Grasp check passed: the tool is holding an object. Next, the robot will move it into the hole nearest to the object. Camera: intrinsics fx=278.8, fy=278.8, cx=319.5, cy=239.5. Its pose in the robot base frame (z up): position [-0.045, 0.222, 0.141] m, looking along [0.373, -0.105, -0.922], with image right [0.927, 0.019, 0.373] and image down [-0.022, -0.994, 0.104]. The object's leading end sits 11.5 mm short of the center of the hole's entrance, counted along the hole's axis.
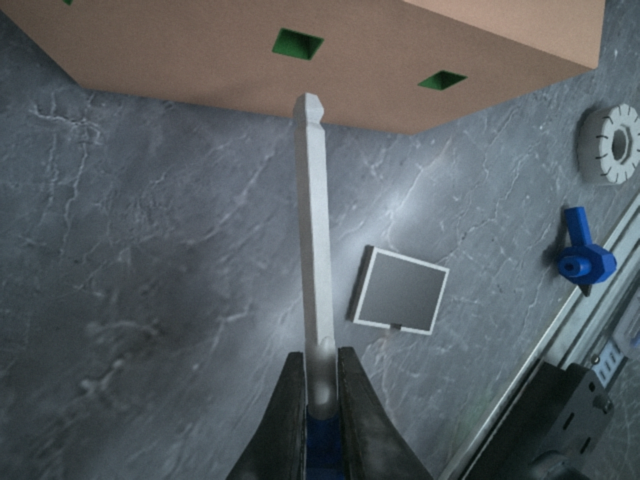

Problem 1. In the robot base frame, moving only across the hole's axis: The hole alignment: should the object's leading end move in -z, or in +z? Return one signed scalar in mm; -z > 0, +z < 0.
-3
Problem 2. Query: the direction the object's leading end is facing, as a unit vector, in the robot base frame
[-0.06, 1.00, -0.03]
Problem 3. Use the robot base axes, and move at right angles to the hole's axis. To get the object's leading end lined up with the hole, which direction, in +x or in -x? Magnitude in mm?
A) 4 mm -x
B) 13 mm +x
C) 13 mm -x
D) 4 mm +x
A
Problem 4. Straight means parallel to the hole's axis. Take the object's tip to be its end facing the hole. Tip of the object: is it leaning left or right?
Left.
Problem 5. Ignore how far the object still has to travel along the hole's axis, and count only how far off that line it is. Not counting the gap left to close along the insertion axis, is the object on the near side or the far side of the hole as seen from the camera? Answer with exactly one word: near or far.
far
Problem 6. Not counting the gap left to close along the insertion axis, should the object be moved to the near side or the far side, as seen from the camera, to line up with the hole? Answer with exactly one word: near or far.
near
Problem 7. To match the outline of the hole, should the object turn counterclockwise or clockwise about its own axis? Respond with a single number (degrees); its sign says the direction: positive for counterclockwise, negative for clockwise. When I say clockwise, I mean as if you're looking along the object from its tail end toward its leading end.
17.5
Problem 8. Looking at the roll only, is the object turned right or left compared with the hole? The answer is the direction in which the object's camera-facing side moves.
right
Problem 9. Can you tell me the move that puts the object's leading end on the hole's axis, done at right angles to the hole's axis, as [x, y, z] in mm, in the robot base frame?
[-4.4, 0.0, 3.3]
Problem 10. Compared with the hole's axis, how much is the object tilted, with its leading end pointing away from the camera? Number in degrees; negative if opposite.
0.6
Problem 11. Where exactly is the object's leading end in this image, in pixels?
(307, 95)
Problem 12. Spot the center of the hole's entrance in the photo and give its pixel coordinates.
(297, 45)
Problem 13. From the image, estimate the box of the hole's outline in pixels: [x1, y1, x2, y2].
[273, 29, 322, 59]
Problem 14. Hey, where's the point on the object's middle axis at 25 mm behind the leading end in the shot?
(311, 180)
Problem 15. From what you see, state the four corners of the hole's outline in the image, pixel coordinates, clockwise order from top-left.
(282, 29), (322, 39), (308, 59), (273, 51)
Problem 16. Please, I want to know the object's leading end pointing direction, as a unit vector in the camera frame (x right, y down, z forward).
[-0.05, -0.99, -0.10]
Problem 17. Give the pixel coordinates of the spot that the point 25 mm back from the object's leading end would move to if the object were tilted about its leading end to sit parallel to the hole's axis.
(306, 180)
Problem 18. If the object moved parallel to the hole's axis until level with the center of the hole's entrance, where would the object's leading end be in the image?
(307, 55)
